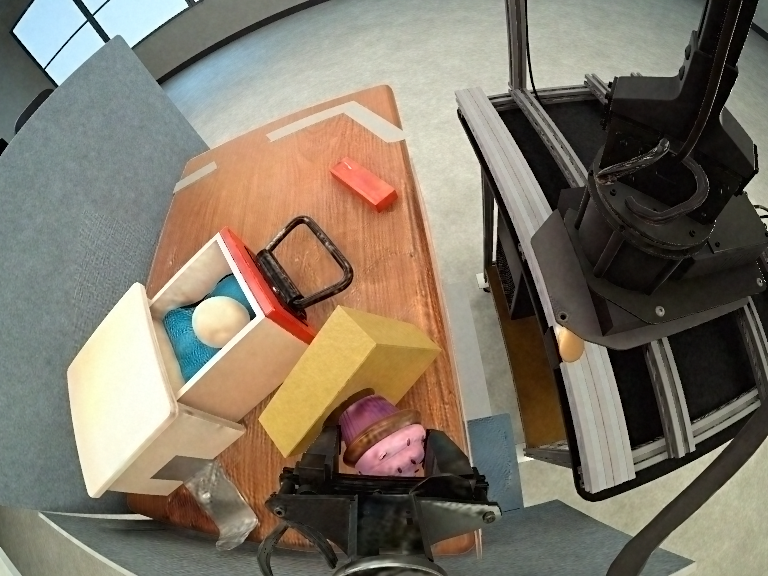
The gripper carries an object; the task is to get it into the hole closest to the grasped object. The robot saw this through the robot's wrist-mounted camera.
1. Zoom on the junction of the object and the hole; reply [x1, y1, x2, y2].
[280, 330, 470, 520]
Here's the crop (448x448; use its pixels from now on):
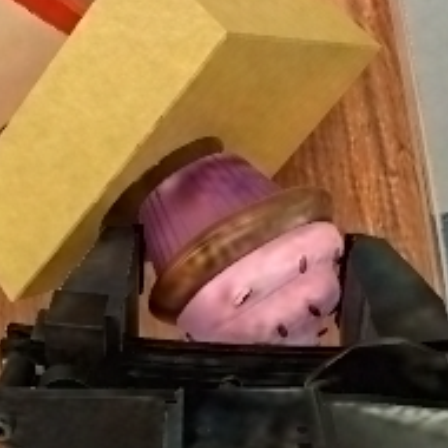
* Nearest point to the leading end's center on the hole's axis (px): (168, 198)
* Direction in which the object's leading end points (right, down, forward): [-0.55, -0.62, 0.57]
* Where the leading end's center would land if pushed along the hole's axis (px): (183, 180)

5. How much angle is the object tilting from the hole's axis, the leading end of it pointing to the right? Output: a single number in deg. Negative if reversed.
8

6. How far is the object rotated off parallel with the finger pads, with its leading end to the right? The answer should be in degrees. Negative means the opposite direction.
-35
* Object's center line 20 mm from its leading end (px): (231, 249)
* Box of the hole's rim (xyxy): [98, 136, 223, 242]
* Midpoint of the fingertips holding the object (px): (241, 262)

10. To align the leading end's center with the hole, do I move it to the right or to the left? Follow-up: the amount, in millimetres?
5.8 mm left

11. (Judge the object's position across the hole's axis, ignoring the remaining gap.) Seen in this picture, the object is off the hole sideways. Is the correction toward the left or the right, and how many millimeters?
Toward the left, 5.8 mm
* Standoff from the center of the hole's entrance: 2.3 mm

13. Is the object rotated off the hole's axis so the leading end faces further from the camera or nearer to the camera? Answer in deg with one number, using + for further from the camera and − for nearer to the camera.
3

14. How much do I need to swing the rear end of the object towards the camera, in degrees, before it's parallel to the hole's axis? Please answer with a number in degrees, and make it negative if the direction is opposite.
-3
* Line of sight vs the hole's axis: 72 degrees
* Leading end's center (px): (188, 187)
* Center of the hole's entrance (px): (162, 191)
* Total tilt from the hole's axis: 8 degrees
